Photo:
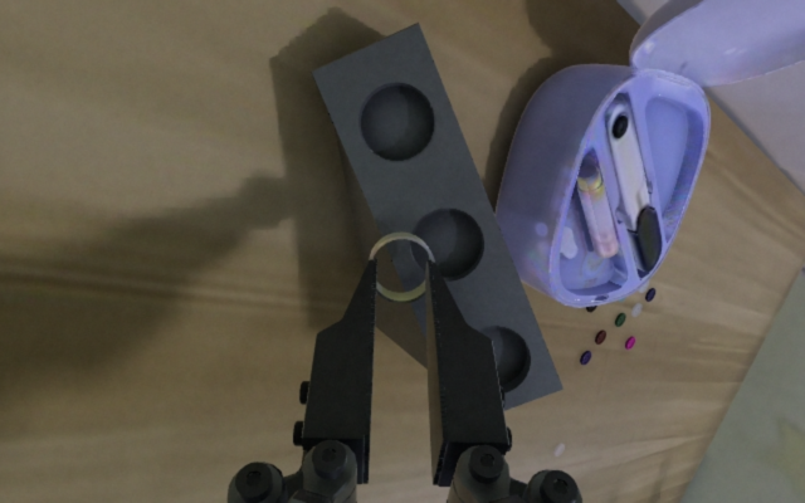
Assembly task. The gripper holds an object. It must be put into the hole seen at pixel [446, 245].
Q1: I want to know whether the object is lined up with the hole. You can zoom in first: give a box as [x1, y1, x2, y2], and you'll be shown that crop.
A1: [260, 130, 520, 390]
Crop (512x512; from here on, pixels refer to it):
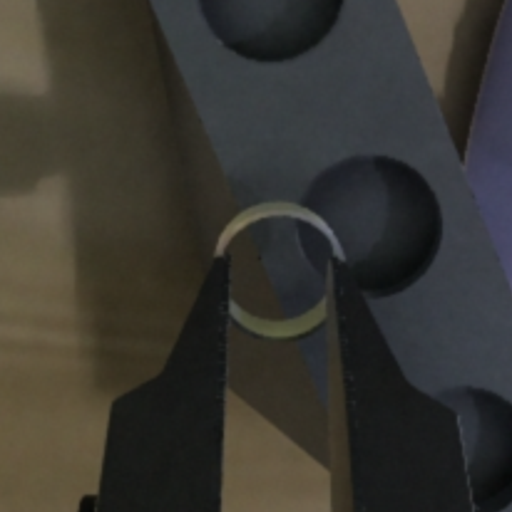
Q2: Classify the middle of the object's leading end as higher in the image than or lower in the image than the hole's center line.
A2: lower
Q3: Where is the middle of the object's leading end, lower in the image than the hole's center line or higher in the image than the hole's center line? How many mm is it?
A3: 4.5 mm lower
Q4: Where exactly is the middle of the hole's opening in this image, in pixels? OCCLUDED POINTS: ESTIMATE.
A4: (368, 227)
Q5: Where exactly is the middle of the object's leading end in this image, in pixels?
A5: (277, 264)
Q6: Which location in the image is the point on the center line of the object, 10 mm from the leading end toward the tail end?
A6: (279, 275)
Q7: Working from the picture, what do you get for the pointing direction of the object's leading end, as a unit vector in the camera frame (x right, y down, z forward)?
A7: [-0.04, -0.14, 0.99]
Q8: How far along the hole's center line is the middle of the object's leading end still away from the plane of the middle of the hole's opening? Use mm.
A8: Can't tell exactly when looking along the axis: about 4 to 22 mm. A side view would settle it.
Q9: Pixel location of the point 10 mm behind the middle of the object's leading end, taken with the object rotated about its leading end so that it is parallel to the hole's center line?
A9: (274, 276)
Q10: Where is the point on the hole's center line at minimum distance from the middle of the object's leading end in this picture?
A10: (371, 236)
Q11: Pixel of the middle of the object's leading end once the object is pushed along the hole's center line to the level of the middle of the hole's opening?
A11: (279, 254)
